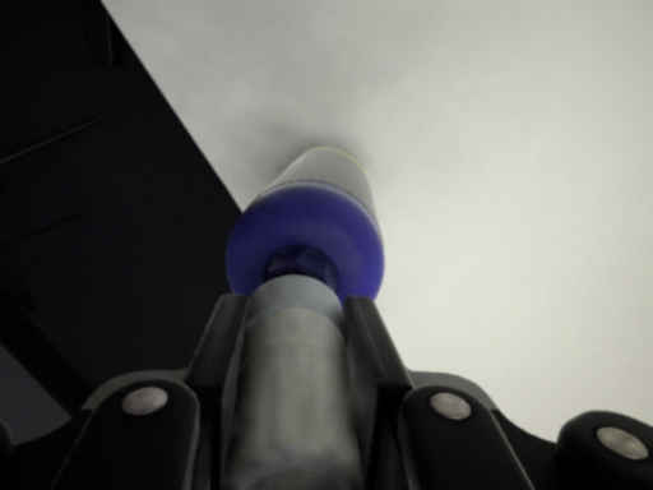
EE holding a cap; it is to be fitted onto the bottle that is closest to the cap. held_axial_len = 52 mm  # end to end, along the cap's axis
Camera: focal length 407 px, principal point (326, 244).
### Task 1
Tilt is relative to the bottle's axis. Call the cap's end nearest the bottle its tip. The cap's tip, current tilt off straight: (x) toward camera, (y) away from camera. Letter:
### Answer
y
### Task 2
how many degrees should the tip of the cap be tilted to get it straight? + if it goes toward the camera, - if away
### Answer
+3°
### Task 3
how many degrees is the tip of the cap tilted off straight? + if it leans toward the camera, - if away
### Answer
-3°
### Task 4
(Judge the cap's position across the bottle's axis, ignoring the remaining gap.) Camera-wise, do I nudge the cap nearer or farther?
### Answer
nearer
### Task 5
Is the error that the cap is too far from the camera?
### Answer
Yes
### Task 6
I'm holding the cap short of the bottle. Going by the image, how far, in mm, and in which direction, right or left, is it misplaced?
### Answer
1.3 mm, right
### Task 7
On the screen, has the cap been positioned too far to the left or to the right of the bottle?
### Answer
It has been positioned too far to the right.
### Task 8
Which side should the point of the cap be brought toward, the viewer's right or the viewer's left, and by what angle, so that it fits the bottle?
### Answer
The viewer's right, 7°
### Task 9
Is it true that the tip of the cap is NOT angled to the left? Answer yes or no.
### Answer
no
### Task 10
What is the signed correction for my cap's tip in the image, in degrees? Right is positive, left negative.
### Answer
7°
